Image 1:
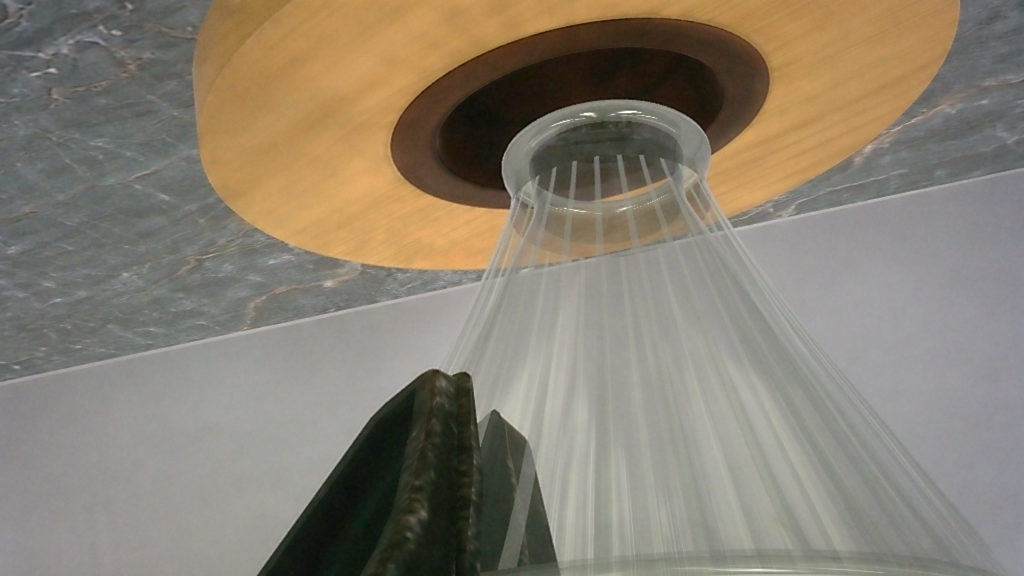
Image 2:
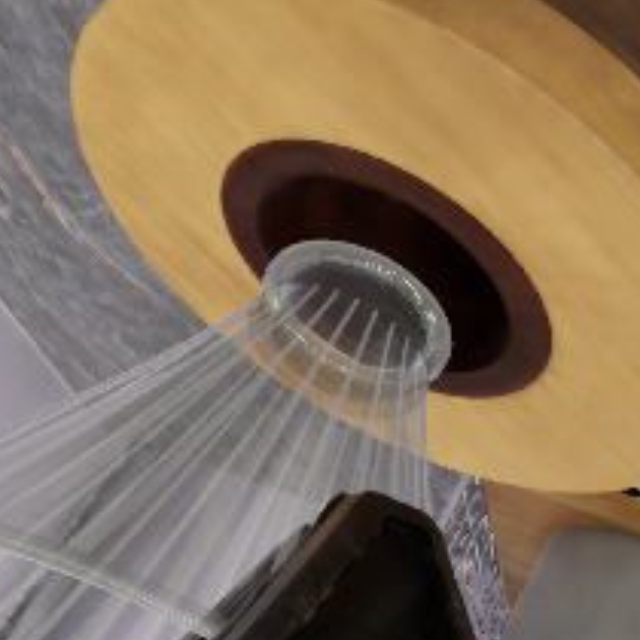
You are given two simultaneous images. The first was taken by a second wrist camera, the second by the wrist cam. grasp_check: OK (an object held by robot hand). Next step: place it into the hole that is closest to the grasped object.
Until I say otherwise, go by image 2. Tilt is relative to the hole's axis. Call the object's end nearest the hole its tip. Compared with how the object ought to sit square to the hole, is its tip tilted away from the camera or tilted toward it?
Away from the camera
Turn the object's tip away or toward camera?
toward
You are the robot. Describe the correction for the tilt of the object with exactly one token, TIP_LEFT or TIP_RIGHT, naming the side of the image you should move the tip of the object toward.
TIP_RIGHT
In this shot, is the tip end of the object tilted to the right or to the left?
It's tilted to the left.
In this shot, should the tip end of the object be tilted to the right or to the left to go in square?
It should be tilted to the right.
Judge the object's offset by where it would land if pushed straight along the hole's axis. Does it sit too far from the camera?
Yes.
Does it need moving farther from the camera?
No.
